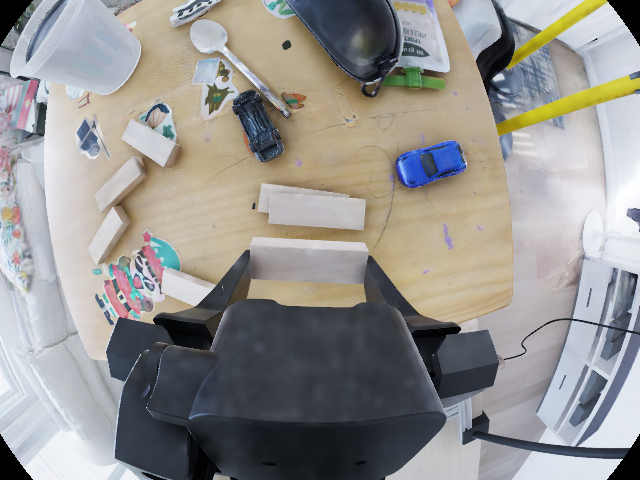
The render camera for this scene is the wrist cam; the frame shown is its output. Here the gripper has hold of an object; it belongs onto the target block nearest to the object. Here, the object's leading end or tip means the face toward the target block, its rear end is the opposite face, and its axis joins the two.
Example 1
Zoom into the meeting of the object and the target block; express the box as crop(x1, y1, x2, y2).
crop(220, 160, 390, 330)
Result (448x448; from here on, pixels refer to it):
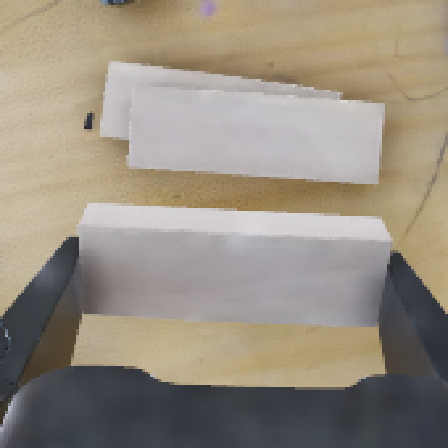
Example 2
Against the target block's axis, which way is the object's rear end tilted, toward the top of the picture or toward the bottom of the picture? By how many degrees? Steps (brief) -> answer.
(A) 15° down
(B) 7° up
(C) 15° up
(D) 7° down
Leading end at (233, 253)
10 mm back along its center line: (233, 271)
If it were straight, that would be at (230, 261)
The difference has a component of 10.2 px toward the bottom of the picture
At about 3.95 px/mm, that's 10.2 / 3.95 = 2.6 mm
Its rear end leans asin(2.6 / 10) = 15° that way, so its leading end points toward the top of the picture
So: A
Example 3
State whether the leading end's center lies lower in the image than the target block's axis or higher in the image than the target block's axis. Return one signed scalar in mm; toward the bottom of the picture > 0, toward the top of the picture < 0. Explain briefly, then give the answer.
Leading end at (233, 253), target block at (255, 134)
Gap along the axis ≈ 26.8 mm
Pushed straight on, it lands at (238, 235)
Its miss has a component of 101.0 px toward the bottom of the picture
Scale that way ≈ 3.36 px/mm
Offset = 101.0 / 3.36 = 30.1 mm
So: 30.1
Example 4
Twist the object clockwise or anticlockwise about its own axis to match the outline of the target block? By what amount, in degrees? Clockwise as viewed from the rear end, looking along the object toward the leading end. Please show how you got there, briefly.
Across its leading end, its midline runs from (90, 245) to (373, 259)
Matched to the target block, that would run from (90, 245) to (373, 259)
So it's rolled about 0°
So: 0°
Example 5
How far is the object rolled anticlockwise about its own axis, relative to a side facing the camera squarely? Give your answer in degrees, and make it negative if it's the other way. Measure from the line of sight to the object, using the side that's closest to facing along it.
-5
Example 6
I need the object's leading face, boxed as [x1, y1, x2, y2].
[89, 201, 380, 300]
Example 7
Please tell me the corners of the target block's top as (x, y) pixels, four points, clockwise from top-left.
(131, 84), (386, 102), (379, 187), (126, 168)
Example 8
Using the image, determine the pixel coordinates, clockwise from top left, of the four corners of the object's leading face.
(89, 201), (380, 216), (367, 300), (91, 287)
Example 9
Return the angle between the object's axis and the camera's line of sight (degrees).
27
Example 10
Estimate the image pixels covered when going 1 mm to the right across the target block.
3.4
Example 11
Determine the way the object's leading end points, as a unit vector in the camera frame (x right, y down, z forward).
[-0.05, -0.39, 0.92]
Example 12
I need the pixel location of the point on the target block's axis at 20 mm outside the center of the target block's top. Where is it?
(253, 136)
